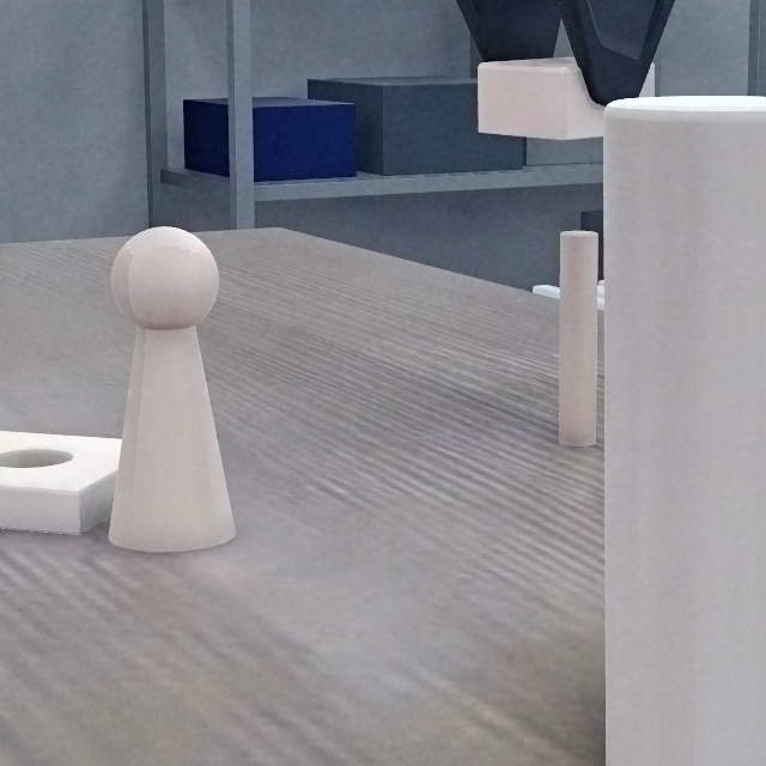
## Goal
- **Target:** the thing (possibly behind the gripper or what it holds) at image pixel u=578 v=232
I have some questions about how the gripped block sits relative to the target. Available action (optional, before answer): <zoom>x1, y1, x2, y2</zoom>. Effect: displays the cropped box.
<zoom>410, 0, 720, 310</zoom>
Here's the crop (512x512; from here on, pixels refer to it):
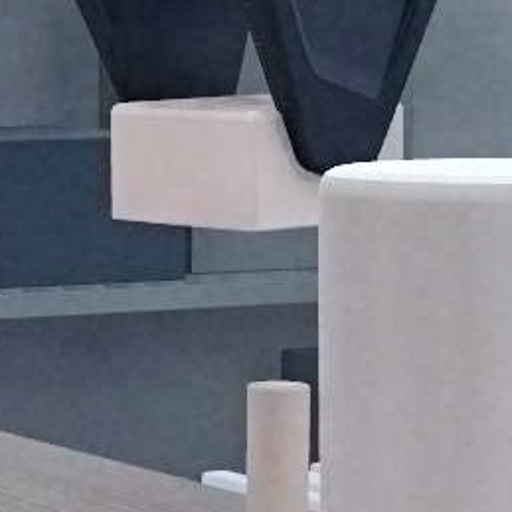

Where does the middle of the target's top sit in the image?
x=278, y=384

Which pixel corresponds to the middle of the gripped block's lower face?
x=257, y=217

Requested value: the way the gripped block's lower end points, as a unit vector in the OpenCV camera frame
[0.02, 0.98, 0.22]

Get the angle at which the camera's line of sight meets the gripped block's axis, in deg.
85

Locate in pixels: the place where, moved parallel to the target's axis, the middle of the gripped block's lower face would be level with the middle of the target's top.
x=255, y=385

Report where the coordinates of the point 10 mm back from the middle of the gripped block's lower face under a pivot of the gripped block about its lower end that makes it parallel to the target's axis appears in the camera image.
x=258, y=144

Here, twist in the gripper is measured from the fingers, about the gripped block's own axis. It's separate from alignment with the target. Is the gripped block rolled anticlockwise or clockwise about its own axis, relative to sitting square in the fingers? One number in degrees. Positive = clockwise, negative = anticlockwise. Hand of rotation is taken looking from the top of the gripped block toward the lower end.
-1

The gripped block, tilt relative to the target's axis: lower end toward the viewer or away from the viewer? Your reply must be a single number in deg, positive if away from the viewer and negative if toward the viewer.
1

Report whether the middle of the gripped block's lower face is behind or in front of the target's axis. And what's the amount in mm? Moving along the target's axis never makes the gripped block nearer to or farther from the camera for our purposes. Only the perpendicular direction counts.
Hard to tell from this view: somewhere between 7.0 mm in front and 4.0 mm behind. I'd look again from closer, or from another side.
